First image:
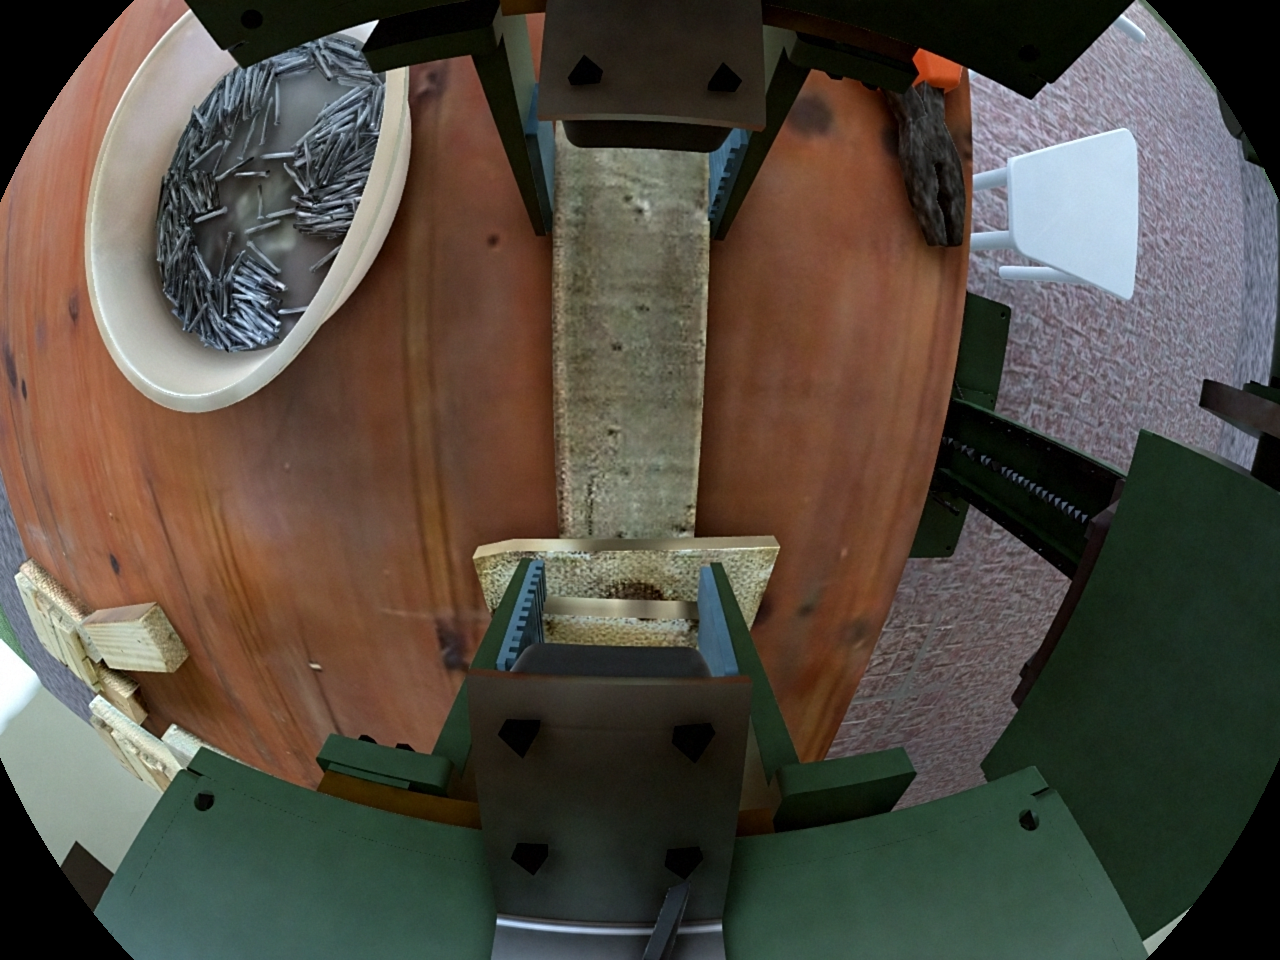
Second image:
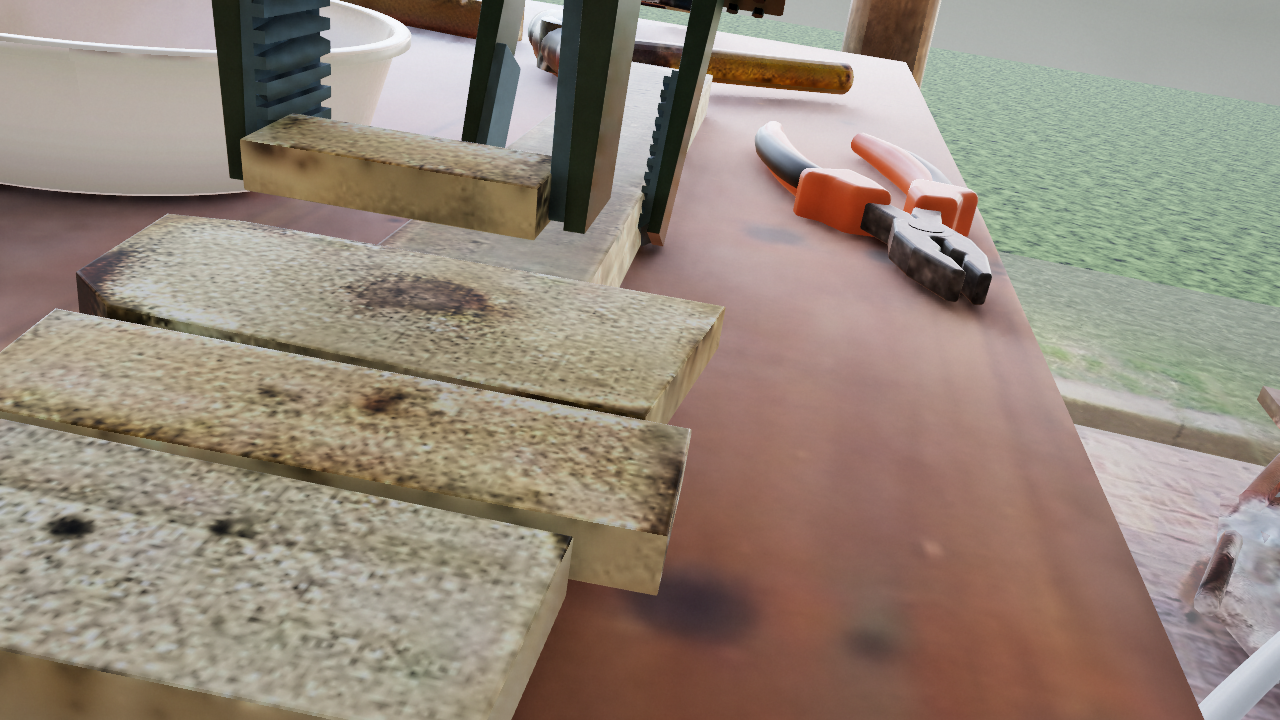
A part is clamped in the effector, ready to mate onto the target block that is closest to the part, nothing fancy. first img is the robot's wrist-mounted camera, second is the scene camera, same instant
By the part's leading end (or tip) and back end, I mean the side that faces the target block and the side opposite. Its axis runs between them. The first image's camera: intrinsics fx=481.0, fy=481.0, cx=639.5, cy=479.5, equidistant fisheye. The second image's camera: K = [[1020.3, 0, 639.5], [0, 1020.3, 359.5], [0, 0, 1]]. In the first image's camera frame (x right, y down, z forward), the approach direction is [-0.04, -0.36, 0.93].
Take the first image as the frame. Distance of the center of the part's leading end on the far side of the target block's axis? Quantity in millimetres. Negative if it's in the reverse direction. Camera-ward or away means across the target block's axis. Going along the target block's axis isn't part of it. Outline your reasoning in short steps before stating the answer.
The first image: leading end at (619, 617), target block at (626, 610)
The second image: leading end at (408, 199), target block at (401, 300)
Let g be the gap along the axis, d the offset away from the first image's camera, and s the offset to the right in the first image
s ≈ -2.4 mm
In the first image it looks 2.4 mm out along the axis: 0.6 g + 0.8 d + 0.01 s = 2.4
In the second image it looks 17.0 mm out along the axis: 0.93 g - 0.36 d - 0.12 s = 17.0
Solving: g = 14.8 mm, d = -8.1 mm
Answer: -8.1

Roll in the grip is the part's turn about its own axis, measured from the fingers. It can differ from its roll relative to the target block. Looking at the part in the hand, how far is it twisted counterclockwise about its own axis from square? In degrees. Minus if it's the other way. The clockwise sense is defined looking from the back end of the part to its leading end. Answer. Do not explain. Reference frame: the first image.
-1

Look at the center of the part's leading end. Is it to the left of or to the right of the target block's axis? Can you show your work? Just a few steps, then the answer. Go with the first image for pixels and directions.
Leading end at (619, 617), target block at (626, 610)
Gap along the axis ≈ 14.9 mm
Pushed straight on, it lands at (619, 592)
Its miss has a component of 6.7 px left
Scale that way ≈ 2.83 px/mm
Offset = 6.7 / 2.83 = 2.4 mm
Answer: Left

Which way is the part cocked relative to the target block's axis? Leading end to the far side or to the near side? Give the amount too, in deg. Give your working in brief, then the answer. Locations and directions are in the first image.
Leading end at (619, 617)
10 mm back along its center line: (619, 639)
If it were straight, that would be at (620, 637)
The difference has a component of 2.3 px to the far side
At about 2.46 px/mm, that's 2.3 / 2.46 = 0.9 mm
Its back end leans asin(0.9 / 10) = 5° that way, so its leading end points to the near side
Answer: 5 degrees to the near side

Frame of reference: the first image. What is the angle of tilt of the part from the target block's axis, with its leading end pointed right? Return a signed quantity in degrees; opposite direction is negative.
+1
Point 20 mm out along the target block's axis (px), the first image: (627, 646)
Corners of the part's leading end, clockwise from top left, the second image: (244, 191), (292, 161), (563, 207), (537, 242)
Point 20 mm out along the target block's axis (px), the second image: (406, 183)
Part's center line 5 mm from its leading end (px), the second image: (407, 170)
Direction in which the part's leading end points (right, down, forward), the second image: [-0.10, 0.87, 0.49]
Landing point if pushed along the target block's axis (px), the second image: (404, 282)

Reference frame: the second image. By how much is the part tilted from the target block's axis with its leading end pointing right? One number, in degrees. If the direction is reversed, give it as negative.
+3
